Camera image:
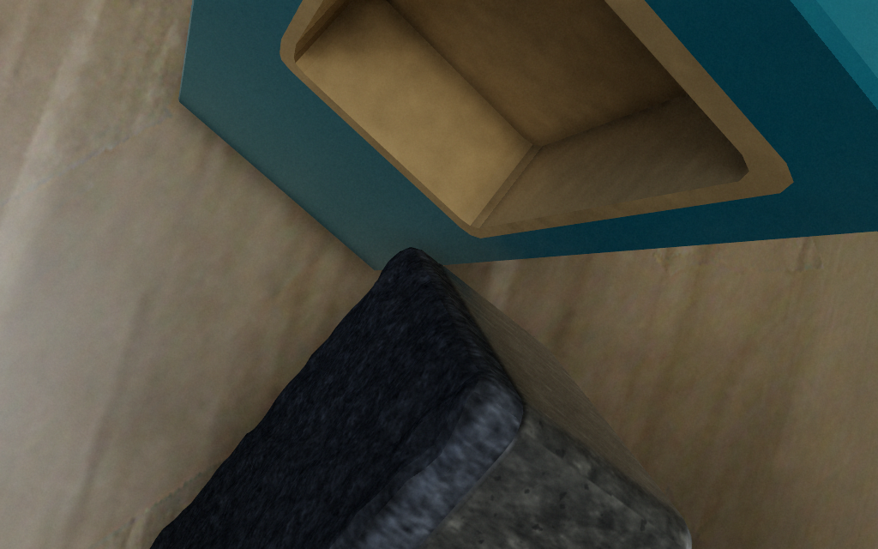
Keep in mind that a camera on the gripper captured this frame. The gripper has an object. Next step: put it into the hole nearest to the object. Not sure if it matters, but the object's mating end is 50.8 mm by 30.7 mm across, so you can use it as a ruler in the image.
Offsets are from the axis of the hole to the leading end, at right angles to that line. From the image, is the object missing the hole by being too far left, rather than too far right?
No
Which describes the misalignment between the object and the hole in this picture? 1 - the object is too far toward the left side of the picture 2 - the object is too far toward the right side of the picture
2
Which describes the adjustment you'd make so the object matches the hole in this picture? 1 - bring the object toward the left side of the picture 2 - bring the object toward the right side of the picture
1
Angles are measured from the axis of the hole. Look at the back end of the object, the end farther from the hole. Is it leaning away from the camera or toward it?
Away
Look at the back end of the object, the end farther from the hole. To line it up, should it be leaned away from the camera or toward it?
Toward it
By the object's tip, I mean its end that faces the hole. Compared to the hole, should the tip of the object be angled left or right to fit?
Left.
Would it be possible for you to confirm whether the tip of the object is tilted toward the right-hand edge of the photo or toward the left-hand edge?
It is tilted toward the right-hand edge.
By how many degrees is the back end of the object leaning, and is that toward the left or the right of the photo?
3°, toward the left.
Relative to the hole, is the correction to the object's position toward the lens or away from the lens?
Toward the lens
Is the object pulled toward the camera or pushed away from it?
pushed
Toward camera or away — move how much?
16.6 mm toward the camera.
